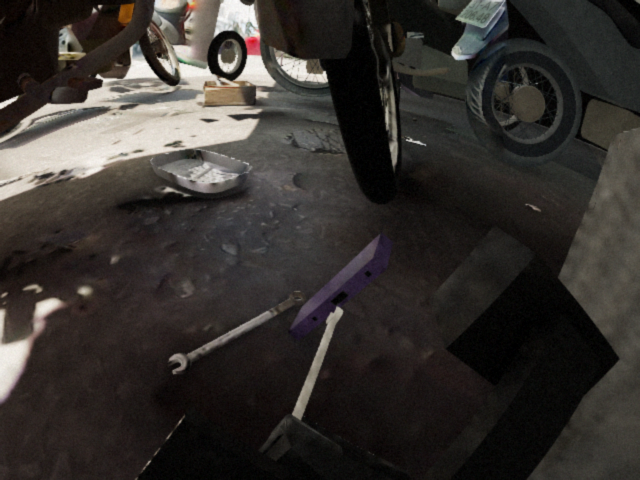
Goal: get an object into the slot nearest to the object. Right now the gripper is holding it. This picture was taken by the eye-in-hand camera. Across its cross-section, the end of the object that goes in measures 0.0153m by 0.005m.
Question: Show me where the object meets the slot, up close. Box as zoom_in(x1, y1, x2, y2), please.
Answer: zoom_in(280, 250, 400, 370)
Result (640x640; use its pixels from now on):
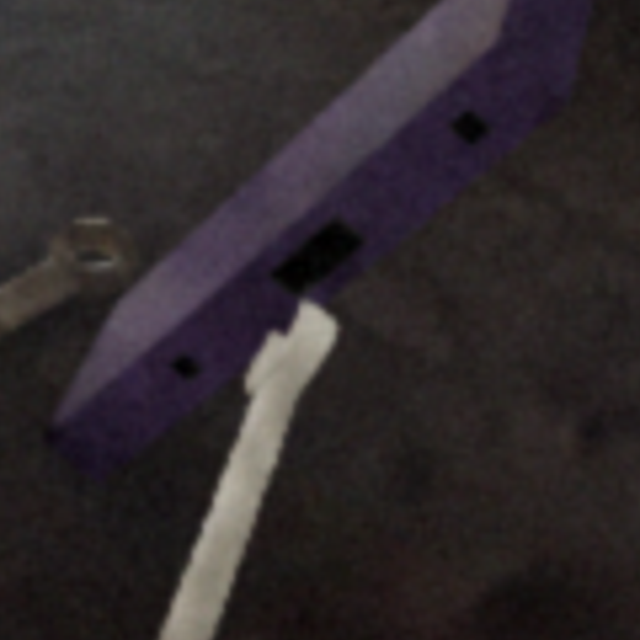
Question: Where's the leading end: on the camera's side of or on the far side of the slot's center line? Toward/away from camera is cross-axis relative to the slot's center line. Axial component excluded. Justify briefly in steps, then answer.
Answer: Leading end at x=302, y=324, slot at x=316, y=258
Gap along the axis ≈ 10.4 mm
Pushed straight in, it lands at x=321, y=279
Its miss has a component of 17.4 px away from the camera
Scale that way ≈ 5.04 px/mm
Offset = 17.4 / 5.04 = 3.5 mm
=> far side
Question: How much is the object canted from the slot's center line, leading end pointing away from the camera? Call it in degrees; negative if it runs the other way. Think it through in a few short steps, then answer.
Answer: Leading end at x=302, y=324
50 mm back along its center line: x=215, y=558
If it were straight, that would be at x=190, y=582
The difference has a component of 30.3 px towards the camera
At about 4.92 px/mm, that's 30.3 / 4.92 = 6.2 mm
Its tail end leans asin(6.2 / 50) = 7° that way, so its leading end points away from the camera
=> 7
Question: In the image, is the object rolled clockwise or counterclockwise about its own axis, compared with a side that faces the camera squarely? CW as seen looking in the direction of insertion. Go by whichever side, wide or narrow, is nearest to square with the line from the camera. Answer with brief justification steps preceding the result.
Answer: Across its leading end, its midline runs from x=287, y=314 to x=316, y=334
Square to the camera, that would run from x=285, y=318 to x=318, y=330
So it's rolled about 20° clockwise
=> clockwise
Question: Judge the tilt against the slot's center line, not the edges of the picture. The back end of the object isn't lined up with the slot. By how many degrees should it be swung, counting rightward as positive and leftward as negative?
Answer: -2°
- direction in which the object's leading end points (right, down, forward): [0.25, -0.38, 0.89]
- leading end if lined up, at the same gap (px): x=297, y=303
